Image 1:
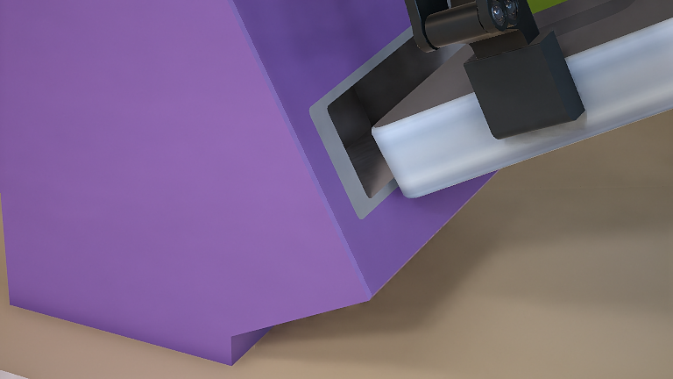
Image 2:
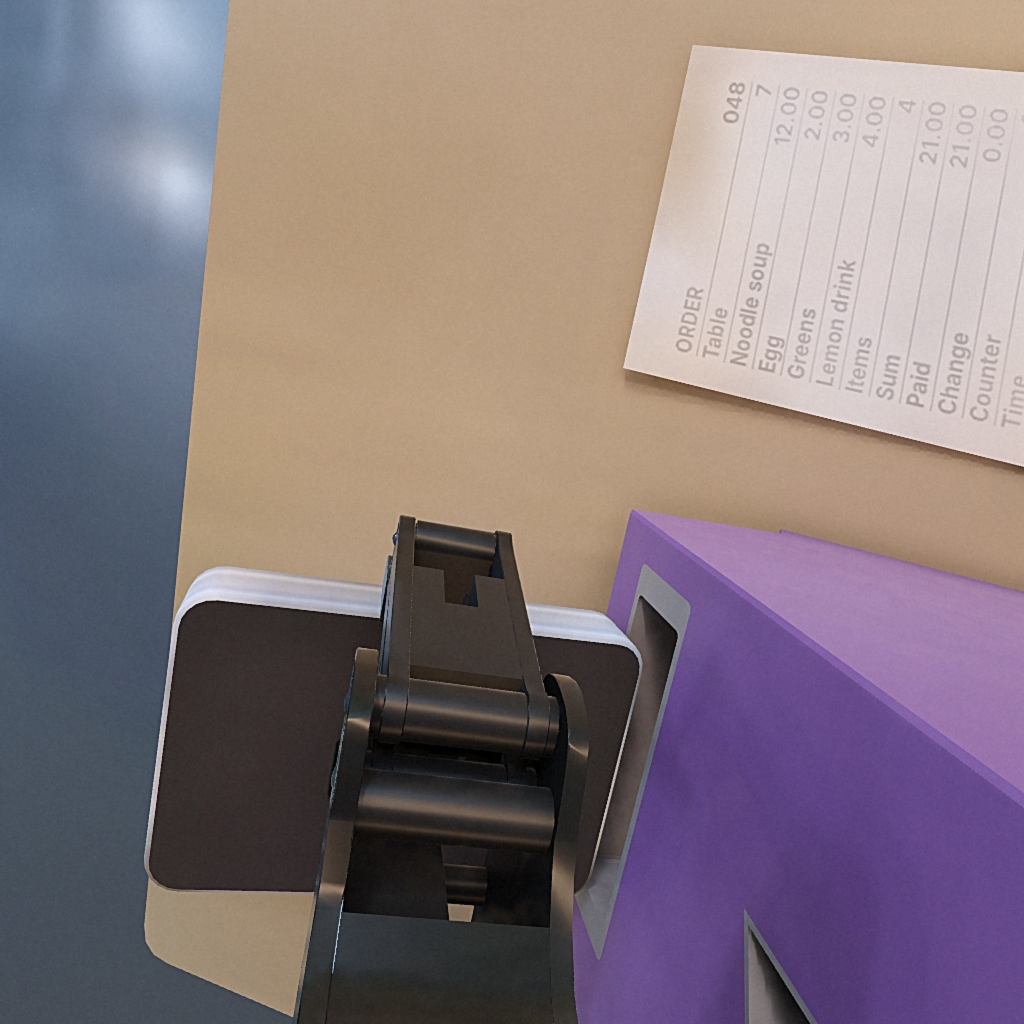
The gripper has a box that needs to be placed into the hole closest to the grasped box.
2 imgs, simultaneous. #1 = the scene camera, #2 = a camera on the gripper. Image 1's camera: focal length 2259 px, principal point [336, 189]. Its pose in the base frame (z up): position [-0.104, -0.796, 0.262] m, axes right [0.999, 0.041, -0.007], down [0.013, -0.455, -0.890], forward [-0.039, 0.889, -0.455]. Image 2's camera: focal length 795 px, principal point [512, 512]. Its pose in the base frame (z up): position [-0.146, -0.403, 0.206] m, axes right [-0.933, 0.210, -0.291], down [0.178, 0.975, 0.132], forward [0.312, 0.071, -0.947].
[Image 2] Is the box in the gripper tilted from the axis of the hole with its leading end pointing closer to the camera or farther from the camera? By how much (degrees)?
2.5° farther
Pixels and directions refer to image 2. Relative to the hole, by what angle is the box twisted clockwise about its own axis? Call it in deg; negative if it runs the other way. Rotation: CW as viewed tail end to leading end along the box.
-0.5
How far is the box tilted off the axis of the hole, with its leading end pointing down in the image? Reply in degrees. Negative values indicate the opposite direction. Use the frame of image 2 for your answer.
-1.2
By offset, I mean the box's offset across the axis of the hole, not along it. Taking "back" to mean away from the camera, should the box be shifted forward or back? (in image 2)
forward
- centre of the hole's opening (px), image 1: [412, 98]
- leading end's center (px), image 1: [435, 118]
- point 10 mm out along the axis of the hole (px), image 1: [448, 86]
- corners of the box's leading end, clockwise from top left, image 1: [364, 131], [466, 41], [499, 106], [400, 201]
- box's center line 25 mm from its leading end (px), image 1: [525, 84]
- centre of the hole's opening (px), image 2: [621, 756]
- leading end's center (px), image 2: [604, 755]
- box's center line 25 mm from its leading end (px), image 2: [492, 747]
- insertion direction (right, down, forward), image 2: [0.96, 0.15, 0.21]
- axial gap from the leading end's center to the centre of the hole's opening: 1 mm
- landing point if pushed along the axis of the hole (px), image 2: [608, 755]
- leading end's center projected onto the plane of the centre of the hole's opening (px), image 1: [431, 119]
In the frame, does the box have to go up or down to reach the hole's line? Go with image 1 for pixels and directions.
It has to go up in the frame.
